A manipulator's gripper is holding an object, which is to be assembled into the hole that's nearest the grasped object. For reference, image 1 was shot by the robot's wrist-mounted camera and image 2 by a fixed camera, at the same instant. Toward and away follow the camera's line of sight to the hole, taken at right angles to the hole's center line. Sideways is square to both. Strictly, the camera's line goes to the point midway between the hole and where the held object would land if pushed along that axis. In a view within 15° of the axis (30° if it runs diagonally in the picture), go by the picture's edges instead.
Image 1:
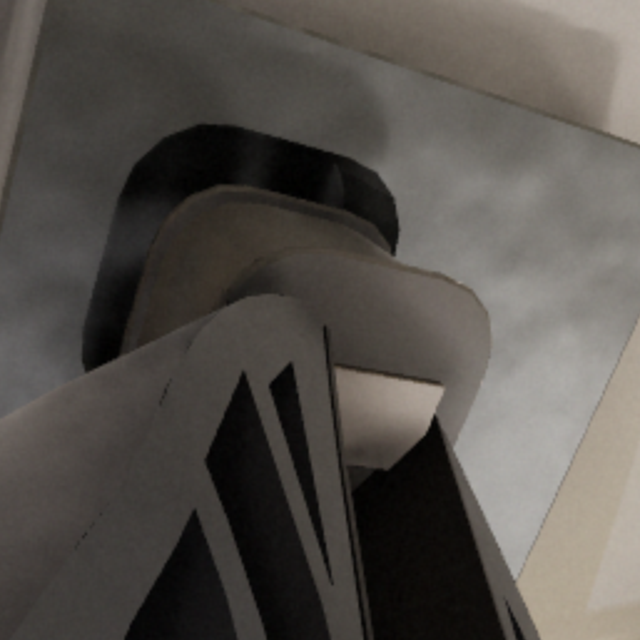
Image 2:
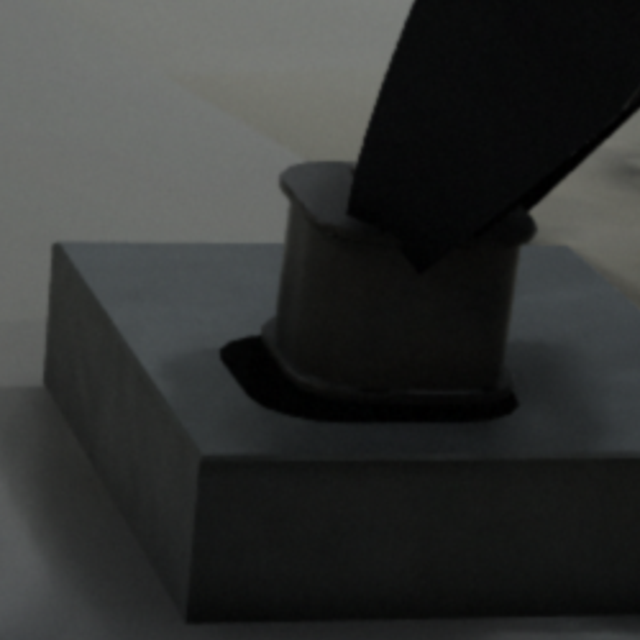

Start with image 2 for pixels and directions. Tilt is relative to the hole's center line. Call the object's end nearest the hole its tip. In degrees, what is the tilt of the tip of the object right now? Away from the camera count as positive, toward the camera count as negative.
+2.0°
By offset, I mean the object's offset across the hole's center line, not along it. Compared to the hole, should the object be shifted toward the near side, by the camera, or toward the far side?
Toward the near side, 2.3 mm.
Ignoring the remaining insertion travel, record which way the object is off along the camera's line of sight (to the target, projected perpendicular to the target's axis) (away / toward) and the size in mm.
Away, 2.3 mm
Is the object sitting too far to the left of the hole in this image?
No
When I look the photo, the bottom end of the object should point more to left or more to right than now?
right
